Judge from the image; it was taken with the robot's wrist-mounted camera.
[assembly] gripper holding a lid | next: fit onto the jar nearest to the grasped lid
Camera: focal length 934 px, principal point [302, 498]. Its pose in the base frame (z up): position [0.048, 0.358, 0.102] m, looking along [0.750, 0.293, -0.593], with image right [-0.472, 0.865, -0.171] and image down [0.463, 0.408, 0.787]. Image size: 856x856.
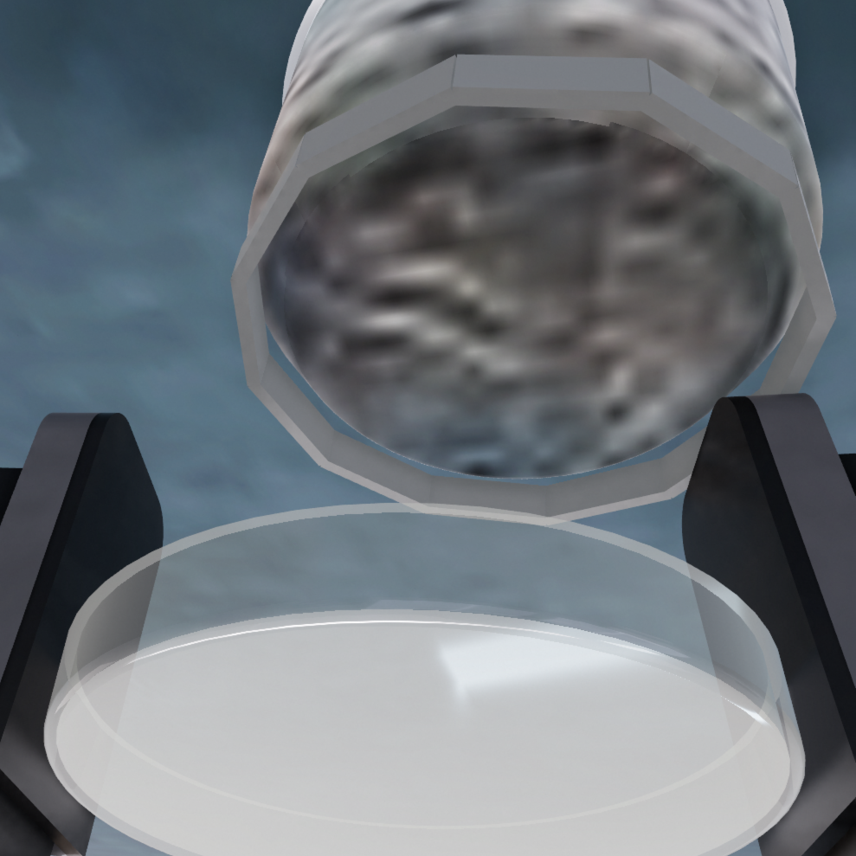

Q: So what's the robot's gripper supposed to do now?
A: Swing the lid's back end 5.4 deg left, pivoting on its leading end. Move the lid 6 mm right and 14 mm toward the camera. Then slide it straight on.

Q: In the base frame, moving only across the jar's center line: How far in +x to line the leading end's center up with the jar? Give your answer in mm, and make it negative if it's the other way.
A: -16

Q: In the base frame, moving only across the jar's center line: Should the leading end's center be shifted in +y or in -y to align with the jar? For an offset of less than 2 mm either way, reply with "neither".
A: -y

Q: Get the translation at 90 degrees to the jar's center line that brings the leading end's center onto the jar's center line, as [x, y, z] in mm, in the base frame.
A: [-15.5, -2.8, 0.0]

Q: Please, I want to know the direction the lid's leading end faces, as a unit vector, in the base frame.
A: [0.06, -0.08, -1.00]

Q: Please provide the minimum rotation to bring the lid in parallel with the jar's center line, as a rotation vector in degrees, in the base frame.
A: [4, 3, 0]
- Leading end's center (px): [407, 711]
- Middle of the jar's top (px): [510, 354]
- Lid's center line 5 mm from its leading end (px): [406, 768]
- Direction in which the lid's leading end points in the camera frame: [0.08, -0.79, 0.61]
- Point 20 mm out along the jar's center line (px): [500, 532]
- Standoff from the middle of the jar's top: 29 mm
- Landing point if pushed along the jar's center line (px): [436, 452]
